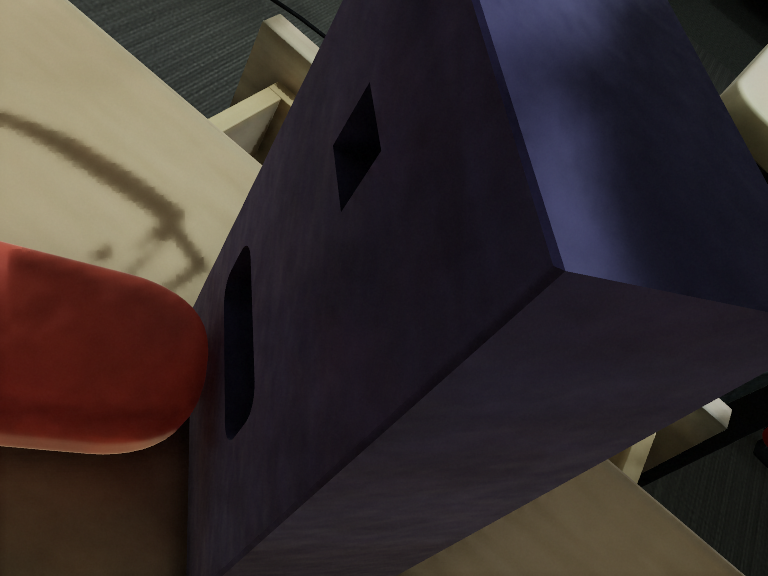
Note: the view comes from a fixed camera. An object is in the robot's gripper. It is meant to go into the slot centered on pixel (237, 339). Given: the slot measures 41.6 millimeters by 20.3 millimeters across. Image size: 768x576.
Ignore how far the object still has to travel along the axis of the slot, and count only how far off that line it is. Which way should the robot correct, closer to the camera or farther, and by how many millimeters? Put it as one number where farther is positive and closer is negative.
-19.7 mm

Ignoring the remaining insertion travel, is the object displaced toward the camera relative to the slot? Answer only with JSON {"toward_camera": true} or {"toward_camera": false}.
{"toward_camera": false}

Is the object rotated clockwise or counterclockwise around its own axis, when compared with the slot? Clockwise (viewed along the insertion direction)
clockwise

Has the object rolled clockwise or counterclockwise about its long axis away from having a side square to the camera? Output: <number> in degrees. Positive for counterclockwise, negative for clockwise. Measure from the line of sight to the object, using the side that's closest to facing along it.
22
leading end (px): [199, 376]
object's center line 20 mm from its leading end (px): [111, 360]
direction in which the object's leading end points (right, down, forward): [0.88, 0.23, 0.42]
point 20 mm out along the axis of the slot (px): [141, 327]
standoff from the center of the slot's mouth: 2.7 mm
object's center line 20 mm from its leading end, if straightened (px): [109, 367]
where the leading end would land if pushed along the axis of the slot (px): [210, 377]
